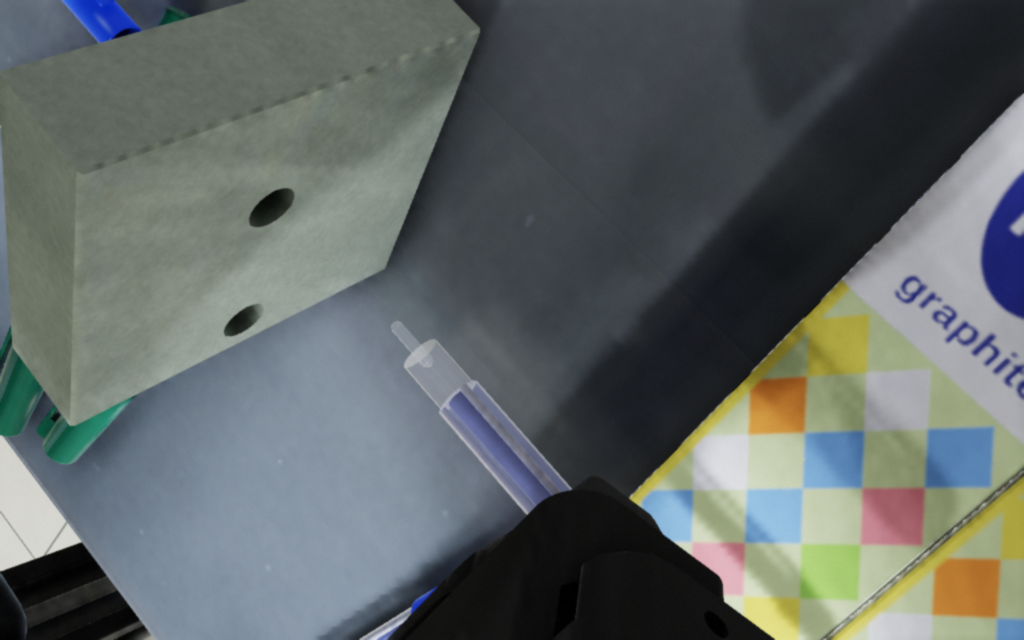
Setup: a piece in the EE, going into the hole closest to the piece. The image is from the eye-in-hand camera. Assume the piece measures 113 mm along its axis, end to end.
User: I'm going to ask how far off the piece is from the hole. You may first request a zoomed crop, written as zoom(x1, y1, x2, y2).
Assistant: zoom(160, 100, 580, 520)
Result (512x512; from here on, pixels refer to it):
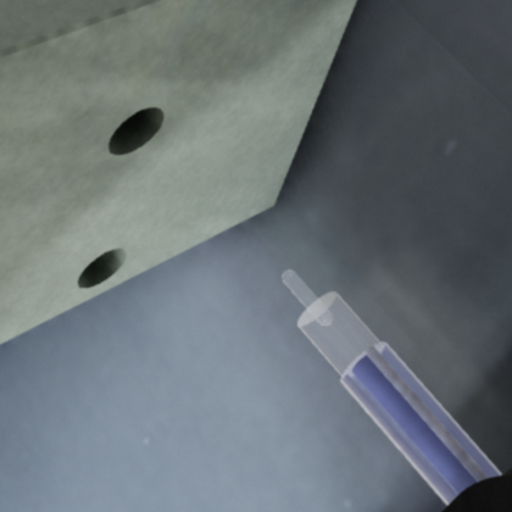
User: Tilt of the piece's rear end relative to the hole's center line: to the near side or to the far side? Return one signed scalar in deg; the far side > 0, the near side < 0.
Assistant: -1
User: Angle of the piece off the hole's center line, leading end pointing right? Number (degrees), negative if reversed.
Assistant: -1
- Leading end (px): (284, 271)
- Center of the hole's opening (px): (136, 131)
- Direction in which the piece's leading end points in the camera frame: [-0.65, -0.71, 0.25]
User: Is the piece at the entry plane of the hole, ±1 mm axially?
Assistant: No
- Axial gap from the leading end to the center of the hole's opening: 33 mm
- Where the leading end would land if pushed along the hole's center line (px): (152, 117)
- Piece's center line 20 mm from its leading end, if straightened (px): (369, 370)
